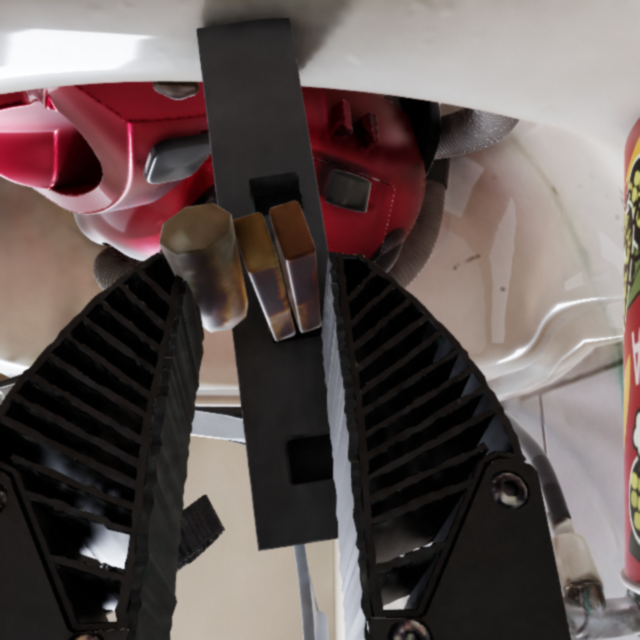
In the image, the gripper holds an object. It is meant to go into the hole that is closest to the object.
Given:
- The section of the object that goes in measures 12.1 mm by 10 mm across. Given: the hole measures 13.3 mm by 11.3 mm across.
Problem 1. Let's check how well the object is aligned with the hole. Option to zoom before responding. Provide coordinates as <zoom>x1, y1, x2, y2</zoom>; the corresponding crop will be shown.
<zoom>220, 240, 350, 370</zoom>
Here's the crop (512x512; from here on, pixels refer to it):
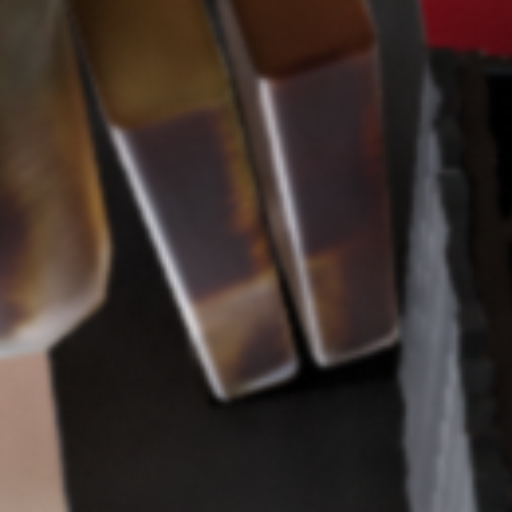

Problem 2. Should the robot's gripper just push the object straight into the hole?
No. Twist the object 10° clockwise, as seen from its back end. Then push it straight in.

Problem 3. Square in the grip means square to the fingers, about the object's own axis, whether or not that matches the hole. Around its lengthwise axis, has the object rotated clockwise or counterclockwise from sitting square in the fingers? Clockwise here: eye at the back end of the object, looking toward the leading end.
counterclockwise

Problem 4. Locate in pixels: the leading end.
[285, 302]

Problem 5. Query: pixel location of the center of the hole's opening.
[291, 306]

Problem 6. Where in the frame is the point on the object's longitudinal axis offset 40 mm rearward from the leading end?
[237, 85]

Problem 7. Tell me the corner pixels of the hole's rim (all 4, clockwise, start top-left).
[175, 238], [381, 207], [408, 376], [198, 408]

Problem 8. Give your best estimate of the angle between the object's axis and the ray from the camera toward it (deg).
15°

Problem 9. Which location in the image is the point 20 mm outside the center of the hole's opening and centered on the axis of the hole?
[265, 211]

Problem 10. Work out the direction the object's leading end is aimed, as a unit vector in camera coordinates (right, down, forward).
[0.01, 0.25, 0.97]

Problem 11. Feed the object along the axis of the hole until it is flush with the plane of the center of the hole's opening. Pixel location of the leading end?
[287, 308]
